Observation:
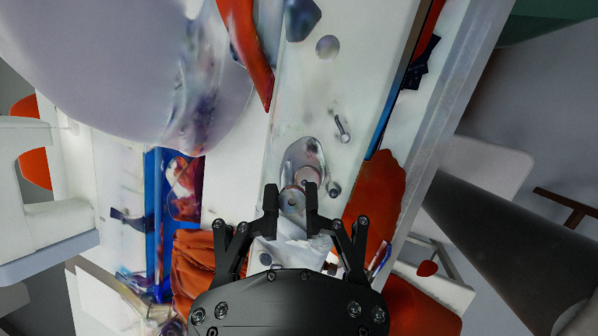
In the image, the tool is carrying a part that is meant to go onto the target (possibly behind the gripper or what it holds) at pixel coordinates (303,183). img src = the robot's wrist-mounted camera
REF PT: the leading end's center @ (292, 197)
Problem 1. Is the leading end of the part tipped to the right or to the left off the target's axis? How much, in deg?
left, 15 degrees
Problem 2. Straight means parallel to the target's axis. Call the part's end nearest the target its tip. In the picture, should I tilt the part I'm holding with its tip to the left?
No
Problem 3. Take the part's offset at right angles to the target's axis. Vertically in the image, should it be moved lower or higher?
Higher
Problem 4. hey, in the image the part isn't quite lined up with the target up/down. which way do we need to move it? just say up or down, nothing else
up
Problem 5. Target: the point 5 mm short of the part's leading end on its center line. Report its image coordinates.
(292, 200)
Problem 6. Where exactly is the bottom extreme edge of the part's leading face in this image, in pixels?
(292, 210)
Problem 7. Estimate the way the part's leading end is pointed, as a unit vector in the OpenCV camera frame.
[0.03, -0.22, 0.97]
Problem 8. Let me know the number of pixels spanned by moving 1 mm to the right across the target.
1.1
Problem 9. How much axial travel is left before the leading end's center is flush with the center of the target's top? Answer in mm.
30 mm
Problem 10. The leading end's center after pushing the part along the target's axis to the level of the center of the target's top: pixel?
(303, 185)
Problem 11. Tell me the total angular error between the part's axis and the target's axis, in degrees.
15 degrees
